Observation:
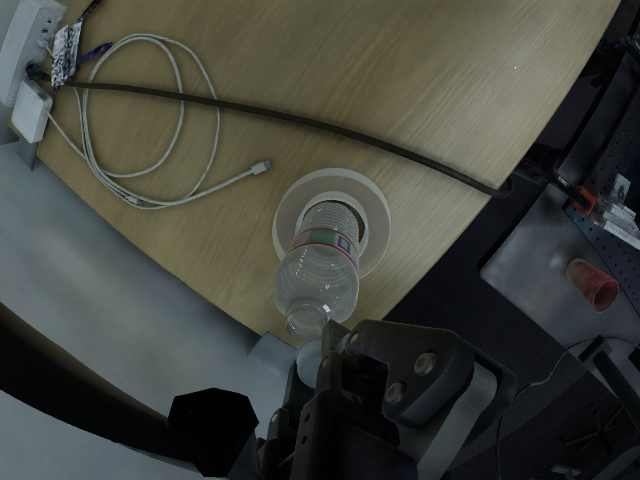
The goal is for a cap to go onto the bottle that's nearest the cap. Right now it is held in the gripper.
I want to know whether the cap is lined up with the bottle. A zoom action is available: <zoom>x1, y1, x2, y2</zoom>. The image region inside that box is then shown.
<zoom>260, 270, 400, 410</zoom>
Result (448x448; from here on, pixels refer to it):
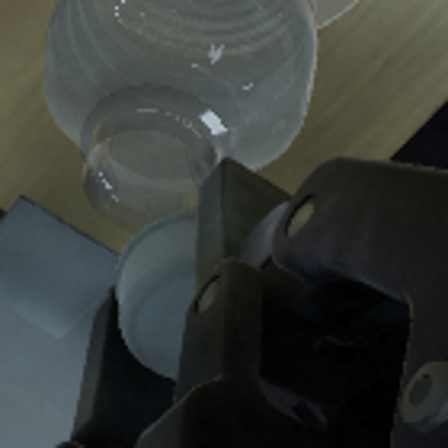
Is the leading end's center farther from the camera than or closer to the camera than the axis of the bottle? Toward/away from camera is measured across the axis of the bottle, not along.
Closer
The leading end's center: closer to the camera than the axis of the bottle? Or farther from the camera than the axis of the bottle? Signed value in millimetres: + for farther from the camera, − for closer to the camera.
-3.4
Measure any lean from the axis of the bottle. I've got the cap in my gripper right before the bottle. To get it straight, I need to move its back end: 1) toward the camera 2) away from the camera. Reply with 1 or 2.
2
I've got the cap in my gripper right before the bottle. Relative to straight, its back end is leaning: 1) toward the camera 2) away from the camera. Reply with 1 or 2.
1
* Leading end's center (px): (202, 280)
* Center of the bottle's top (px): (147, 186)
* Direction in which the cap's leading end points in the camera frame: [-0.03, -0.25, 0.97]
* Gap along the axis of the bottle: 26.8 mm
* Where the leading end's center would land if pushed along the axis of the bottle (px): (217, 185)
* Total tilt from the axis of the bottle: 10°
